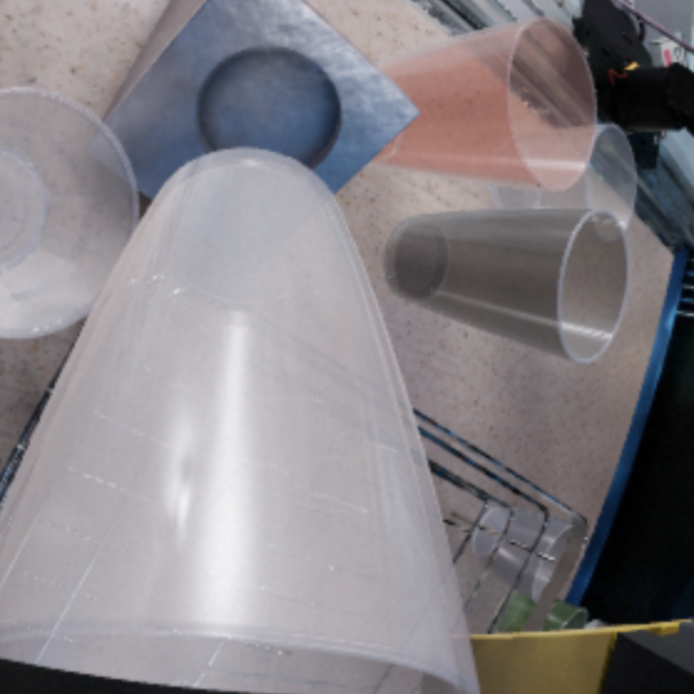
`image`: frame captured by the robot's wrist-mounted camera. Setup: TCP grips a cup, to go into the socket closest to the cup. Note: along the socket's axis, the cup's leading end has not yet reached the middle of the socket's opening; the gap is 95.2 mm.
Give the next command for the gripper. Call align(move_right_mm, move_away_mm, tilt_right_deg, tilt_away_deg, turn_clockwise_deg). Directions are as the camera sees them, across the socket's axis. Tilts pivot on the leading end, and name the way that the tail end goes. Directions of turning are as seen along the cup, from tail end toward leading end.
align(7.1, -5.1, 1, -4, 0)
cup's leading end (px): (245, 234)
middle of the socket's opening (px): (267, 117)
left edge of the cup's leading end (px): (149, 232)
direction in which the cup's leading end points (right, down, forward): [0.05, -0.62, 0.78]
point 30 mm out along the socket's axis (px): (268, 141)
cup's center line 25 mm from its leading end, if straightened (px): (243, 279)
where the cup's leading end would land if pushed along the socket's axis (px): (251, 128)
